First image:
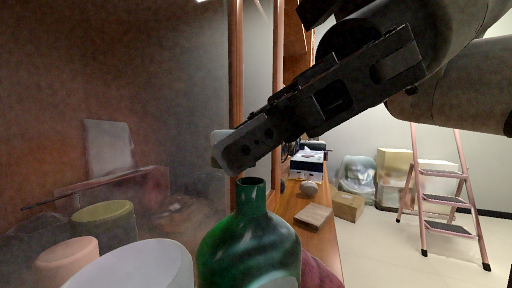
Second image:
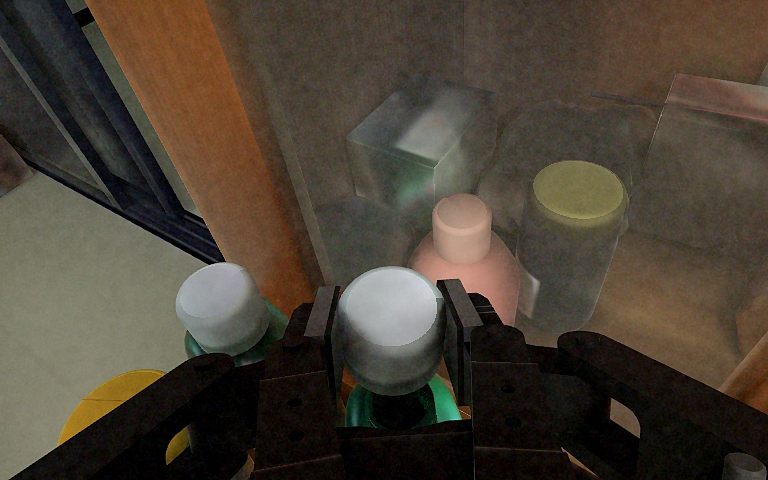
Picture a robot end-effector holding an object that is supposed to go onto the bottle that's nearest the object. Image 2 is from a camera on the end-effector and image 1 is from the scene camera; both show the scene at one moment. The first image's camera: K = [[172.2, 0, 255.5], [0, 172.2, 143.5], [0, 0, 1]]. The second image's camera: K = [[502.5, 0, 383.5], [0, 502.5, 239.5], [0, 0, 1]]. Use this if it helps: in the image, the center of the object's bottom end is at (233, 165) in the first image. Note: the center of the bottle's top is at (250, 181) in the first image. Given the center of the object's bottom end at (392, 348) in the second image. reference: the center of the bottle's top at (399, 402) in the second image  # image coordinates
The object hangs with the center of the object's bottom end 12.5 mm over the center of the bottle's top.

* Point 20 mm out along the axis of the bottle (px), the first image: (250, 153)
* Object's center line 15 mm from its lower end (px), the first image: (233, 143)
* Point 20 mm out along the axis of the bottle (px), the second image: (392, 372)
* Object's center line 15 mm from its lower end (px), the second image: (392, 322)
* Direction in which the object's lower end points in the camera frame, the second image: [0.03, 0.65, 0.76]
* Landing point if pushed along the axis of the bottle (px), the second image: (396, 367)
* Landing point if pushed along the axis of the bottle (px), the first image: (233, 182)
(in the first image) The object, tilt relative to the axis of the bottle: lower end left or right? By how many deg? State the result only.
1 deg left
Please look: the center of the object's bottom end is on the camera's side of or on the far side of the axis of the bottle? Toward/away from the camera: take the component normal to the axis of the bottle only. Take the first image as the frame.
Camera's side
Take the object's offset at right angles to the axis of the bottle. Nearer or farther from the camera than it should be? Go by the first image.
nearer
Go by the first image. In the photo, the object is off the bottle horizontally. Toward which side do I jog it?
The right side
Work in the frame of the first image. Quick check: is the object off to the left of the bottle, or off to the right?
It's off to the left.
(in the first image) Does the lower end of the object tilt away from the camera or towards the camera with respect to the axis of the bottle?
Towards
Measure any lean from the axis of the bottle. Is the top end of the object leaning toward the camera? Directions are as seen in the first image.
No
